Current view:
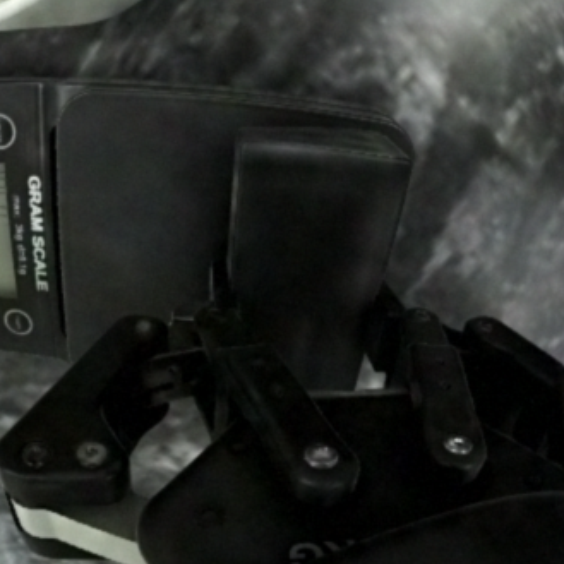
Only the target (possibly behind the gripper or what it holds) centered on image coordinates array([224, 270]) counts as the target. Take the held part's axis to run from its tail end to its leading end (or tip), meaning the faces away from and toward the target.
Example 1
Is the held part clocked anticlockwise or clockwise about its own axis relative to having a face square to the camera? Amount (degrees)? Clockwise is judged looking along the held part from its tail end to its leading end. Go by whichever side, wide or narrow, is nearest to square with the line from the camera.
21° clockwise
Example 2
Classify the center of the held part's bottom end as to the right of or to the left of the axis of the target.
right
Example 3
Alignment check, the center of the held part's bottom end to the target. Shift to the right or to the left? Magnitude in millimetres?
22.7 mm left
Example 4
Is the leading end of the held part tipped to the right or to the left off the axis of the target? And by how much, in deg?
1° left
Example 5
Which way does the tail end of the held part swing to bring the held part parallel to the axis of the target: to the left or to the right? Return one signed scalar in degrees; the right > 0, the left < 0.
-1
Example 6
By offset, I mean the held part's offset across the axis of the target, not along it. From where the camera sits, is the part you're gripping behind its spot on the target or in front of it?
Behind
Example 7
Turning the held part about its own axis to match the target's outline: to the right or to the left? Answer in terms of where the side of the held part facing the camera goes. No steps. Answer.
right
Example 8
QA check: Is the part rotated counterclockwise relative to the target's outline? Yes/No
Yes
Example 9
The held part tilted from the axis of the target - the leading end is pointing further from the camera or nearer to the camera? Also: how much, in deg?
1° nearer
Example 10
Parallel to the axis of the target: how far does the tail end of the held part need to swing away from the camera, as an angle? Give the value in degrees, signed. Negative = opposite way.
-1
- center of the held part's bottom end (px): (288, 291)
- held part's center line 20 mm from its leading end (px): (297, 323)
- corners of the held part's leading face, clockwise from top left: (237, 118), (381, 131), (319, 410), (214, 409)
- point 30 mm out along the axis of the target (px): (225, 314)
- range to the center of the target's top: 18.1 cm
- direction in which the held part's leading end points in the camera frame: [0.02, -0.49, 0.87]
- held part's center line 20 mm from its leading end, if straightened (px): (296, 322)
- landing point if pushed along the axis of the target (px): (286, 281)
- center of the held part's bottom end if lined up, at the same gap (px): (224, 280)
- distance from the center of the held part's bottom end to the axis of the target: 24.2 mm
